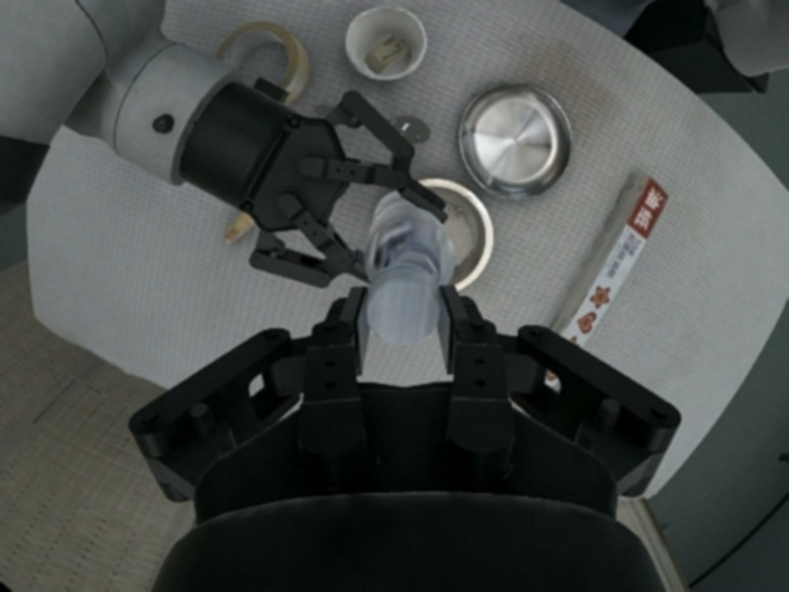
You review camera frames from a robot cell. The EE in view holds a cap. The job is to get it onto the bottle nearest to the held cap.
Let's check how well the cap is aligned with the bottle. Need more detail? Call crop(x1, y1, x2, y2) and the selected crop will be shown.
crop(330, 180, 490, 340)
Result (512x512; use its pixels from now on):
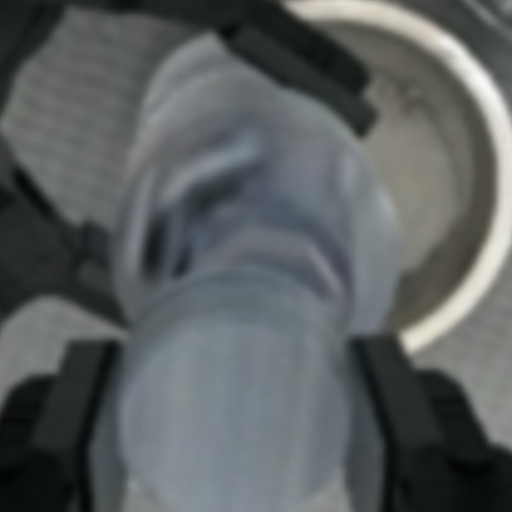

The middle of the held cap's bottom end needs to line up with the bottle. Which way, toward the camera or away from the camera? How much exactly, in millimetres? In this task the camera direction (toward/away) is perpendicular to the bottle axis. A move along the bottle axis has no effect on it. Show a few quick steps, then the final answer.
Leading end at [233, 370], bottle at [267, 324]
Gap along the axis ≈ 25.6 mm
Pushed straight on, it lands at [229, 307]
Its miss has a component of 21.3 px toward the camera
Scale that way ≈ 5.88 px/mm
Offset = 21.3 / 5.88 = 3.6 mm
Final answer: 3.6 mm away

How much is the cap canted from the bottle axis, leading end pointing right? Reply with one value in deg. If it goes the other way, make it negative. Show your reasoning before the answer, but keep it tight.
Leading end at [233, 370]
10 mm back along its center line: [235, 404]
If it were straight, that would be at [235, 400]
The difference has a component of 1.3 px left
At about 7.61 px/mm, that's 1.3 / 7.61 = 0.2 mm
Its back end leans asin(0.2 / 10) = 1° that way, so its leading end points right
Final answer: 1

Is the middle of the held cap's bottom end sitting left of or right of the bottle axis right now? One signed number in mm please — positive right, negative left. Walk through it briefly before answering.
Leading end at [233, 370], bottle at [267, 324]
Gap along the axis ≈ 25.6 mm
Pushed straight on, it lands at [229, 307]
Its miss has a component of 35.6 px left
Scale that way ≈ 6.28 px/mm
Offset = 35.6 / 6.28 = 5.7 mm
Final answer: -5.7

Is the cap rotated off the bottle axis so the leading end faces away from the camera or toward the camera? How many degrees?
3° toward
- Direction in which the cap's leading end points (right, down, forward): [0.01, -0.45, 0.89]
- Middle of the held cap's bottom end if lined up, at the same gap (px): [276, 389]
